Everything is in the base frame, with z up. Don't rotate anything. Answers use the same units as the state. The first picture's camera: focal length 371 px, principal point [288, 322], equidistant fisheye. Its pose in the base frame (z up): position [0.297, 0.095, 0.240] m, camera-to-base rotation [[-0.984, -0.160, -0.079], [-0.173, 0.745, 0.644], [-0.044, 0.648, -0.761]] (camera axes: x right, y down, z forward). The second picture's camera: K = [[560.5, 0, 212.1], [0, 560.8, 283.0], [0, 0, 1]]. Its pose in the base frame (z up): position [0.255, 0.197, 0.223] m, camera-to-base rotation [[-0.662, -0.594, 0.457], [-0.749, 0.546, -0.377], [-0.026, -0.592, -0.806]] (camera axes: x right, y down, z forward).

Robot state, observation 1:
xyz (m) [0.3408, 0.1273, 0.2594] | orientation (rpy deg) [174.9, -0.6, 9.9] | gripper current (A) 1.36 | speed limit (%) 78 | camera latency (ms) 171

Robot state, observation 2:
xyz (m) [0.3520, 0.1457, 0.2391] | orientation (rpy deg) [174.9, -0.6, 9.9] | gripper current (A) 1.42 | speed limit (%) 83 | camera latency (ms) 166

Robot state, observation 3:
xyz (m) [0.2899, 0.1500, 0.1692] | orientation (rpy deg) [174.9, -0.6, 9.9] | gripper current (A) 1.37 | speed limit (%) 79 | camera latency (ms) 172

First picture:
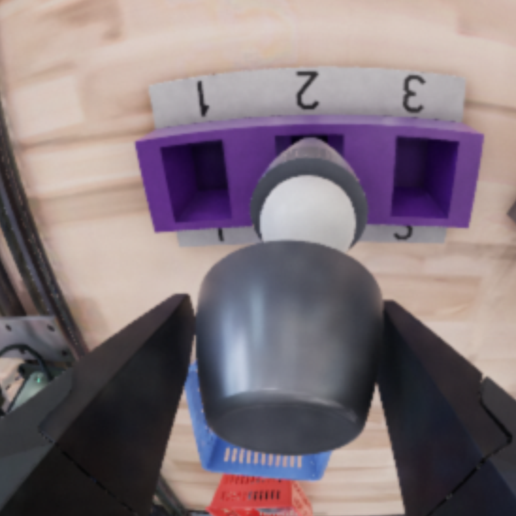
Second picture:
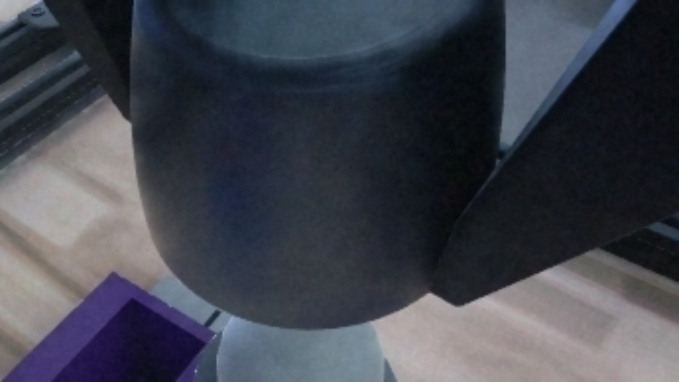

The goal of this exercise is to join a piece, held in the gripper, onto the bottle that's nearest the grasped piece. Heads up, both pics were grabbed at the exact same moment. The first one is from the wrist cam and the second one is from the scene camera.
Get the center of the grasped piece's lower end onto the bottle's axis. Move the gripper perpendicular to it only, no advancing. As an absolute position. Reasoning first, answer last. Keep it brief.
Now at [0.2899, 0.1500, 0.1692]
Move by [-0.0040, -0.0013, 0.0000]
x: 0.2899 - 0.0040 = 0.2859
y: 0.1500 - 0.0013 = 0.1487
z: 0.1692 + 0.0000 = 0.1692
Final answer: [0.2859, 0.1487, 0.1692]
